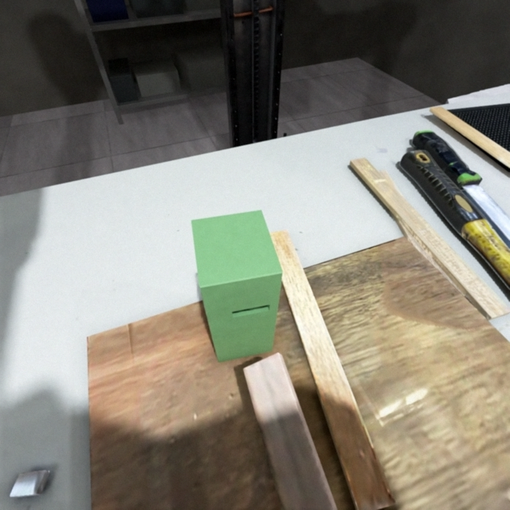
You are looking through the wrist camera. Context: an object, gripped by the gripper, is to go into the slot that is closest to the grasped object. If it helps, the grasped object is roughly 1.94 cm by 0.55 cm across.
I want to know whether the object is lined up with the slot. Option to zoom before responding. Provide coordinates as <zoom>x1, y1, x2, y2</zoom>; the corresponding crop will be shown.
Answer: <zoom>100, 210, 400, 510</zoom>
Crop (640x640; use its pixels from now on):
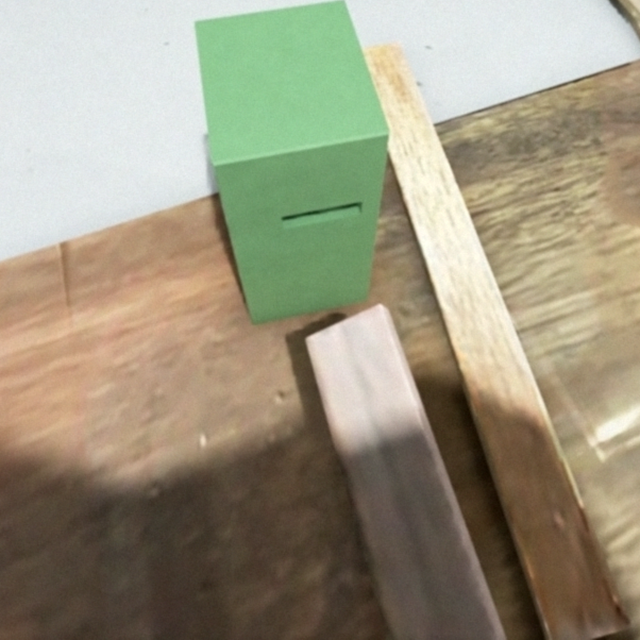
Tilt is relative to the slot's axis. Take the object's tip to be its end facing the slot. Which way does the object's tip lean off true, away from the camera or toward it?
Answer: Toward
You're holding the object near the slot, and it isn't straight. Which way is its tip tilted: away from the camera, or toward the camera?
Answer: toward
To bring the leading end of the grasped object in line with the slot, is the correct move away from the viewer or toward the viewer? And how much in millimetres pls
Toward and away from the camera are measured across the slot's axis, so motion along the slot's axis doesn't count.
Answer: 3 mm toward
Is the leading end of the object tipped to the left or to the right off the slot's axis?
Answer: Left
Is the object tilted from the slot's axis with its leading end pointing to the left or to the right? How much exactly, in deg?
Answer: 4 degrees left
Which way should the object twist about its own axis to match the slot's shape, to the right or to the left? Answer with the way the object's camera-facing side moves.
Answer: Right
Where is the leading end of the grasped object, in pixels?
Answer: x=346, y=322
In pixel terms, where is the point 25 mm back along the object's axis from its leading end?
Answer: x=383, y=441
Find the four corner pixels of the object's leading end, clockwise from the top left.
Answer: x=304, y=337, x=380, y=302, x=388, y=307, x=314, y=341
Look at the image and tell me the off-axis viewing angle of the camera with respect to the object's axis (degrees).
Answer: 73
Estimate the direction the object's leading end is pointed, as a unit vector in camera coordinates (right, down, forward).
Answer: [-0.29, -0.76, 0.59]
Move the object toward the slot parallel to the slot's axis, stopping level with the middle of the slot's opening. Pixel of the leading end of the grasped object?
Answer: x=322, y=221
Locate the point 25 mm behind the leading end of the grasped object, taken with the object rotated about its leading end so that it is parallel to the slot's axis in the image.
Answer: x=374, y=443
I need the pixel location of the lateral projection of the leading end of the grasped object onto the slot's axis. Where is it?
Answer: x=346, y=317
